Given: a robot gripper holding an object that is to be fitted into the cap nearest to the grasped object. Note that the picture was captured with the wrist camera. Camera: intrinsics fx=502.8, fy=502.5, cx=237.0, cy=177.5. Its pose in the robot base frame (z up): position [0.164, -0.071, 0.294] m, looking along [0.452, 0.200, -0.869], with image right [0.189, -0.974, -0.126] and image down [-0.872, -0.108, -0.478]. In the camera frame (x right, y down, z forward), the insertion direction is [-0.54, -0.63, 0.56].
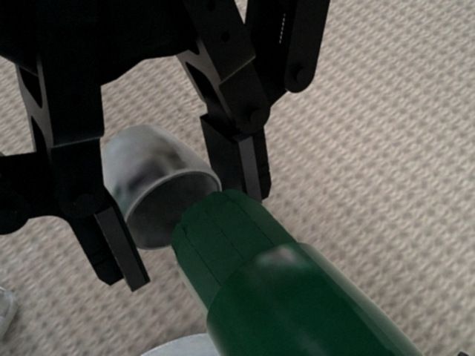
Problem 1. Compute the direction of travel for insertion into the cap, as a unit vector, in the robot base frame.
[0.70, 0.70, -0.12]
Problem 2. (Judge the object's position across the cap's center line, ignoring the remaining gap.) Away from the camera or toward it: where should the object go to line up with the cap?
Away from it
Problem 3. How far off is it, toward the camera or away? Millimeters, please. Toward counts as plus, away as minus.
+9.6 mm
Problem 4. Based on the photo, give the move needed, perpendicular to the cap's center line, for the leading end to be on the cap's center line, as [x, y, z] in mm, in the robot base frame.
[-5.5, 3.8, -10.1]
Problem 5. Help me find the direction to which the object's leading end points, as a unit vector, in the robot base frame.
[0.67, 0.67, -0.31]
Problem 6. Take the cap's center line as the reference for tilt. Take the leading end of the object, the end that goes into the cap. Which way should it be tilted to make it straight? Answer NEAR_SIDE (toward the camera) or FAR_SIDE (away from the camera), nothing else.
NEAR_SIDE
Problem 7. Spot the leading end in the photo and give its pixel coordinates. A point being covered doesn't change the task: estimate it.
(214, 229)
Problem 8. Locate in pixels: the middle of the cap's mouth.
(174, 212)
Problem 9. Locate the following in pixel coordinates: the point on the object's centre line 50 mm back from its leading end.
(309, 350)
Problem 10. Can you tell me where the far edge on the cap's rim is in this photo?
(191, 233)
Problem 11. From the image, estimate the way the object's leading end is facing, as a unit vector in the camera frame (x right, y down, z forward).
[-0.48, -0.51, 0.71]
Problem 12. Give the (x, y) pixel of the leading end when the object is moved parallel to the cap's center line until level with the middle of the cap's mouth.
(182, 185)
